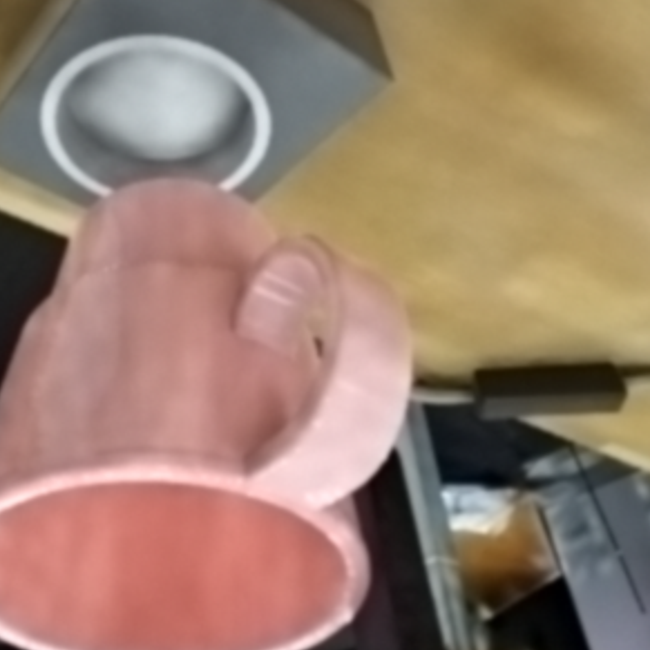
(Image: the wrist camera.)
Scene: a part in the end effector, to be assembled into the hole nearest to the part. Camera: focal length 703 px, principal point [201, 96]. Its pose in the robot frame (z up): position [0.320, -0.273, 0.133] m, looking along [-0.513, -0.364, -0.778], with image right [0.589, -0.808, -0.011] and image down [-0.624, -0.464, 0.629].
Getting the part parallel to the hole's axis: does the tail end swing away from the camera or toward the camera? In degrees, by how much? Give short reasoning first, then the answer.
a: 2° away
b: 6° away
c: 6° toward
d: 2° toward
If it were straight, the part would be seen about 52° from end-on
It's seen about 46° from end-on
Its tail end leans 52 - 46 = 6° toward the camera, so its leading end points away from the camera
Final answer: b

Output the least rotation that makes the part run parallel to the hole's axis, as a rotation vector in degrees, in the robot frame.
[4, -5, 0]

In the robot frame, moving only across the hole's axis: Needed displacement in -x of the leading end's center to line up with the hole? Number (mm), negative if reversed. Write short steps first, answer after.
Move right ≈ -6.6 mm, along [0.52, -0.85, 0.00]
Move away from the camera ≈ -6.5 mm, along [-0.85, -0.52, 0.00]
x: -6.6 × 0.52 + -6.5 × -0.85 = 2.1 mm
Final answer: -2.1

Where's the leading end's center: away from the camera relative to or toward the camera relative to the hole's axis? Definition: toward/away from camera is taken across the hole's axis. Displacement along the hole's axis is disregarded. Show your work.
Leading end at [174, 257], hole at [155, 130]
Gap along the axis ≈ 34.9 mm
Pushed straight in, it lands at [180, 150]
Its miss has a component of 18.4 px away from the camera
Scale that way ≈ 2.84 px/mm
Offset = 18.4 / 2.84 = 6.5 mm
Final answer: away

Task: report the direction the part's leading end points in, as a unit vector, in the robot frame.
[-0.09, -0.07, -0.99]

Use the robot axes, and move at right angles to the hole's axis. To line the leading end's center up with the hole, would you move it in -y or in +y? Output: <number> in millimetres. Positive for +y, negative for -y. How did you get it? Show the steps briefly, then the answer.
Move right ≈ -6.6 mm, along [0.52, -0.85, 0.00]
Move away from the camera ≈ -6.5 mm, along [-0.85, -0.52, 0.00]
y: -6.6 × -0.85 + -6.5 × -0.52 = 9.0 mm
Final answer: +9.0

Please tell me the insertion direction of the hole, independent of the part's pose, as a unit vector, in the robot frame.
[0.00, 0.00, -1.00]
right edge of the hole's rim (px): [256, 136]
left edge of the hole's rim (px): [54, 123]
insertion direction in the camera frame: [0.01, -0.63, 0.78]
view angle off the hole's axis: 42°
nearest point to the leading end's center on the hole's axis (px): [146, 237]
